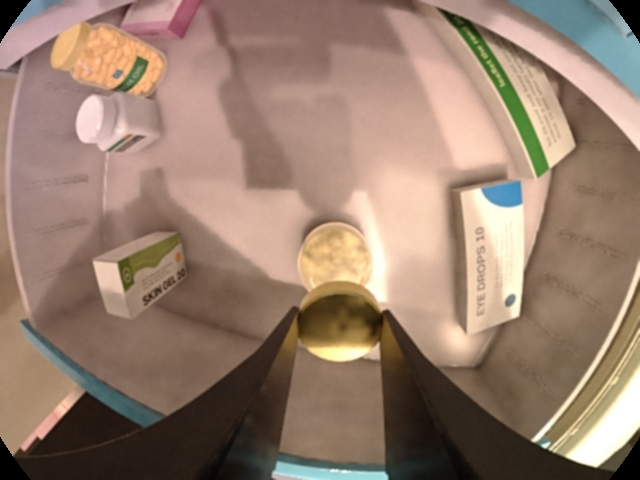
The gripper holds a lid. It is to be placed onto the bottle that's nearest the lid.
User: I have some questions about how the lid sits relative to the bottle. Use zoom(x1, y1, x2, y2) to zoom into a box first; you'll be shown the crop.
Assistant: zoom(240, 240, 410, 410)
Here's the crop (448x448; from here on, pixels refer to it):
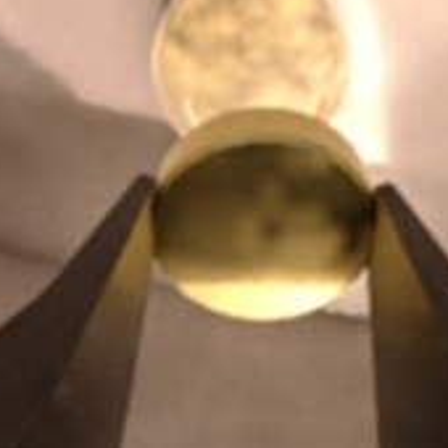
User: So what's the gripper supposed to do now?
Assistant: Shift the lid 2 mm left and 5 mm towards the camera. Then slide it straight on.
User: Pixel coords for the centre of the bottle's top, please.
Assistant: (251, 110)
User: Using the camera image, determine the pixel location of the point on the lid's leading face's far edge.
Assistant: (262, 285)
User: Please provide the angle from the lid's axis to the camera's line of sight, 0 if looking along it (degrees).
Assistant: 33.4
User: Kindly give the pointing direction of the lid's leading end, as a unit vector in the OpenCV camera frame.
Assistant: [0.07, -0.28, 0.96]
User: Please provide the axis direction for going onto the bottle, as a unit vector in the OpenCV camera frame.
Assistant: [0.06, -0.26, 0.96]
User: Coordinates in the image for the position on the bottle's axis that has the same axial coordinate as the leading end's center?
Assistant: (250, 179)
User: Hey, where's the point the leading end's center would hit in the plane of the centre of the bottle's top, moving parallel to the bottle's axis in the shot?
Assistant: (261, 132)
